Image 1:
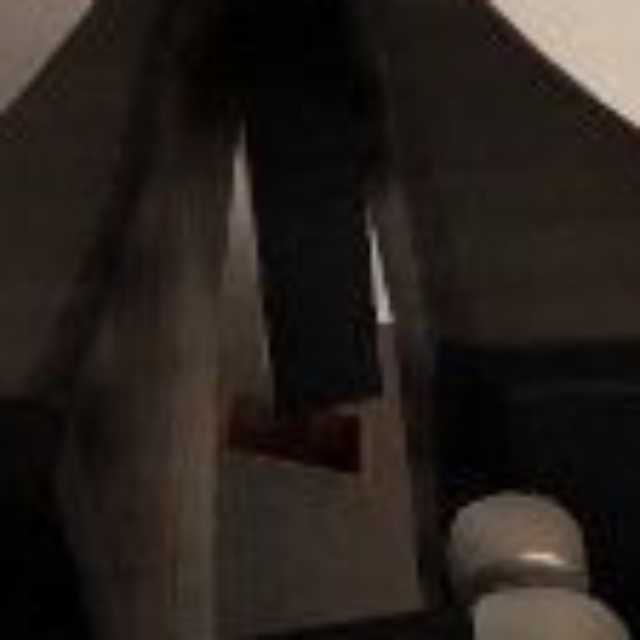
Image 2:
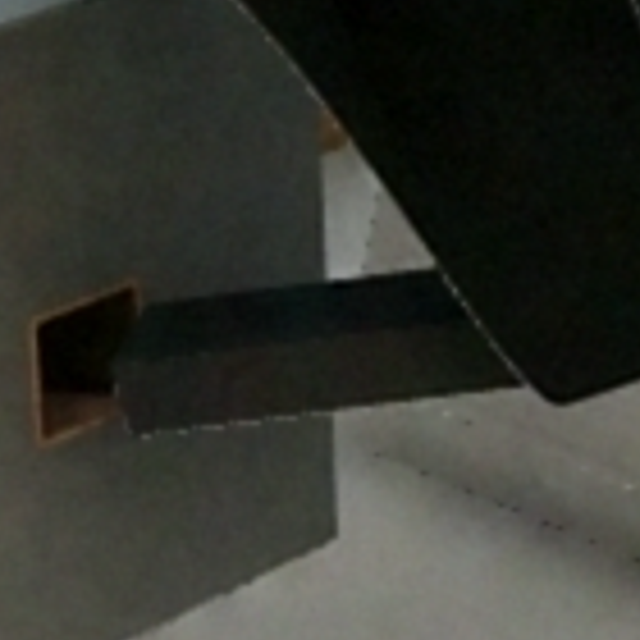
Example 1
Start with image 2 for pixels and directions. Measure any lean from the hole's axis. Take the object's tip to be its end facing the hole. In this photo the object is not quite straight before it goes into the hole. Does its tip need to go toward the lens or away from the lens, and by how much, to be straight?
Away from the lens, 12°

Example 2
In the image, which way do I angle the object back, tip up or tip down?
Tip up

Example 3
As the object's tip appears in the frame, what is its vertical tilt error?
Tip tilted down

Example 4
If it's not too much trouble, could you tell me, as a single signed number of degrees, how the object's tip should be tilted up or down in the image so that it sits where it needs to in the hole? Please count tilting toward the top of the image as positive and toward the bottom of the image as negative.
+12°

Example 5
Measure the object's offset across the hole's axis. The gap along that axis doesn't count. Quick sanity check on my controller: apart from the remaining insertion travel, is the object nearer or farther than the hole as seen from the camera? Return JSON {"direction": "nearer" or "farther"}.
{"direction": "nearer"}

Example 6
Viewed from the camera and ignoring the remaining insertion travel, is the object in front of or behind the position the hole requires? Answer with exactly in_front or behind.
in_front

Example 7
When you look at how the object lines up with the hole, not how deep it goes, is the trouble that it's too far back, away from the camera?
No

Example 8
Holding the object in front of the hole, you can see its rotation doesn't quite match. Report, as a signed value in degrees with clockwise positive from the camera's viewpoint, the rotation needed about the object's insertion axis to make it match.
+13 degrees
